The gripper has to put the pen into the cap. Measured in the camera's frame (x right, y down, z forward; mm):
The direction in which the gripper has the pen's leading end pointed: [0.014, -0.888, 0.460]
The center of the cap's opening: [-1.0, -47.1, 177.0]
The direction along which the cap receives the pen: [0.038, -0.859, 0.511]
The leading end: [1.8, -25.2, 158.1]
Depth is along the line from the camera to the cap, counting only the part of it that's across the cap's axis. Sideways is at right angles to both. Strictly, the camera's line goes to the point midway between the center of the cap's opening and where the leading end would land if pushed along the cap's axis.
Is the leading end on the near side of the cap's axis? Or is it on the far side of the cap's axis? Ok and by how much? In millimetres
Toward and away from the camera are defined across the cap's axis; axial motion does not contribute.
5 mm to the near side
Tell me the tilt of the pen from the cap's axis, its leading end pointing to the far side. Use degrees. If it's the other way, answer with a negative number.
-3
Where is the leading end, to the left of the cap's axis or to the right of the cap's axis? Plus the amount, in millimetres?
4 mm right
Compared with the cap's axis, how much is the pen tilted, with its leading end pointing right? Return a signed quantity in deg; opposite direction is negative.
-1
